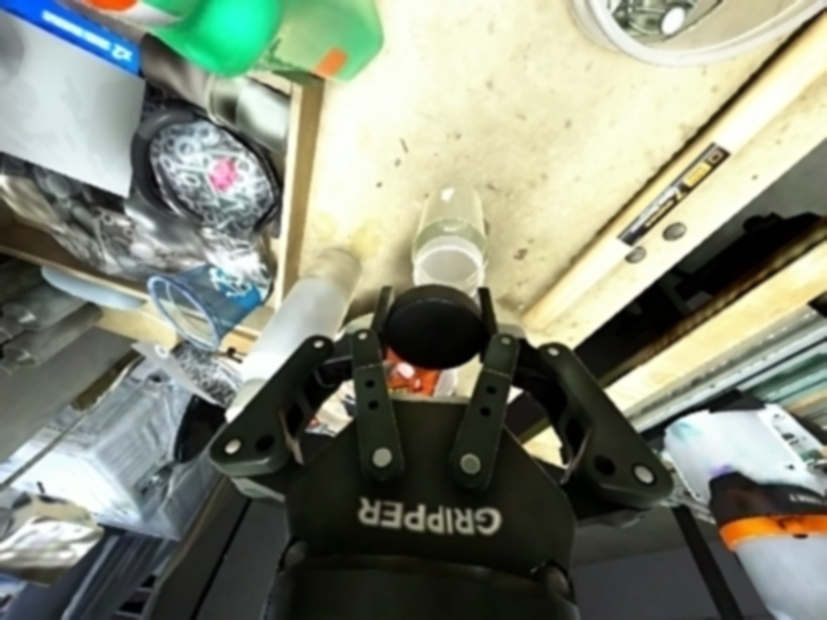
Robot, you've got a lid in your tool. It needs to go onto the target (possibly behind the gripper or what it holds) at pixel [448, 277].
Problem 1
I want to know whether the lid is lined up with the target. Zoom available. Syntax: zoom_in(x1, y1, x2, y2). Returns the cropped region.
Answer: zoom_in(340, 190, 530, 380)
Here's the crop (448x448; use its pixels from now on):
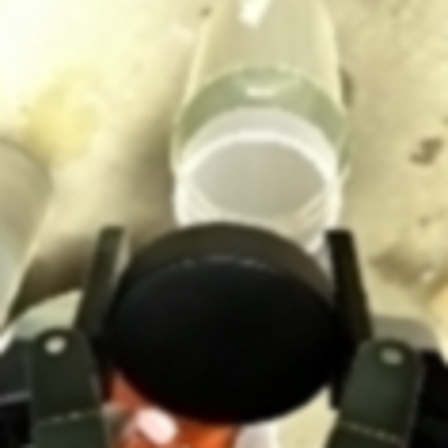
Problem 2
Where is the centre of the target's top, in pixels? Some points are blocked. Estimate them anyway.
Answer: [255, 205]
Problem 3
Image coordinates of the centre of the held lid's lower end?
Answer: [224, 314]
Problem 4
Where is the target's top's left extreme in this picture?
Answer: [172, 199]
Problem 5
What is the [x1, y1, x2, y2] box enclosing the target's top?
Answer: [173, 130, 340, 270]
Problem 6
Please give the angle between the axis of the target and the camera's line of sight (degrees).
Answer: 33°
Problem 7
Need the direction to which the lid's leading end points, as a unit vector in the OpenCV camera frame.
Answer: [0.11, -0.63, 0.77]
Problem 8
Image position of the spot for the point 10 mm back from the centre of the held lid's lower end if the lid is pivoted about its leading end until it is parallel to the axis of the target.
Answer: [221, 346]
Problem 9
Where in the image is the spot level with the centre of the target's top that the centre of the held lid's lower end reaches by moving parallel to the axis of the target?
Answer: [232, 238]
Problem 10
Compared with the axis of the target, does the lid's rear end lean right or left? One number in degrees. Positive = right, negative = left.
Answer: +1
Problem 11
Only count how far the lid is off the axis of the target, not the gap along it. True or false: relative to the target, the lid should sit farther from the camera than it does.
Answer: False
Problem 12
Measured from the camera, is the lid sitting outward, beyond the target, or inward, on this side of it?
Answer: Outward
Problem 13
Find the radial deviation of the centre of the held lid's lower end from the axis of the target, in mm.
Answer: 12 mm
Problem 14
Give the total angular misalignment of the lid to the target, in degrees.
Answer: 1°
